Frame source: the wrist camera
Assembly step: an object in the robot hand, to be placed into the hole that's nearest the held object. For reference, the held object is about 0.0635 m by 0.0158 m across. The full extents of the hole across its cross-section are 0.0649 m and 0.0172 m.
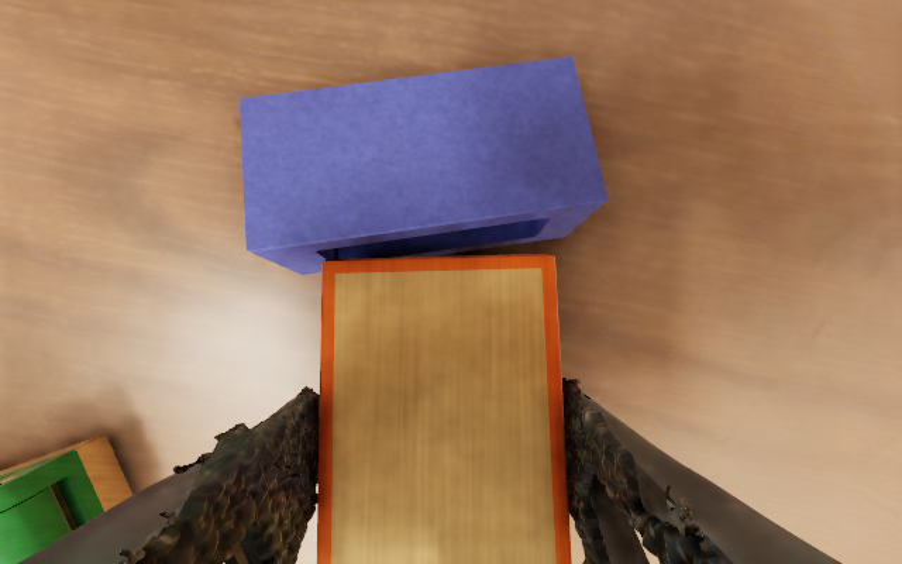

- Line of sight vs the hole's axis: 73°
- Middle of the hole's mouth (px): (435, 243)
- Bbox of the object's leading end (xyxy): [320, 252, 556, 267]
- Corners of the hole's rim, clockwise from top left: (314, 251), (552, 217), (535, 236), (336, 265)

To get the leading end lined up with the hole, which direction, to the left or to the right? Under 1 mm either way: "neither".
neither
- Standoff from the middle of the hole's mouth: 5.4 mm

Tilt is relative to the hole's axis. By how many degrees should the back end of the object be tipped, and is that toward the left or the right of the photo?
7°, toward the right.

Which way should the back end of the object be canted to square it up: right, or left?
It should be canted right.

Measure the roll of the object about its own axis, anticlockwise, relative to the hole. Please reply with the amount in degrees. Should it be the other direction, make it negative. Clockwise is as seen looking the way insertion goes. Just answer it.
2

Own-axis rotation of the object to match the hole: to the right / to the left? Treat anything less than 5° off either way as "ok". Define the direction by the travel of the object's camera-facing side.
ok

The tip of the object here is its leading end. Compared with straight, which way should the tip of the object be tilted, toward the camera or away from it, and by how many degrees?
Away from the camera, 4°

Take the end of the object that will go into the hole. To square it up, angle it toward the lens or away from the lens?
Away from the lens
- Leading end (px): (439, 260)
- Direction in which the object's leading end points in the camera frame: [-0.02, -0.99, 0.10]
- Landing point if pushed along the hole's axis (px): (436, 243)
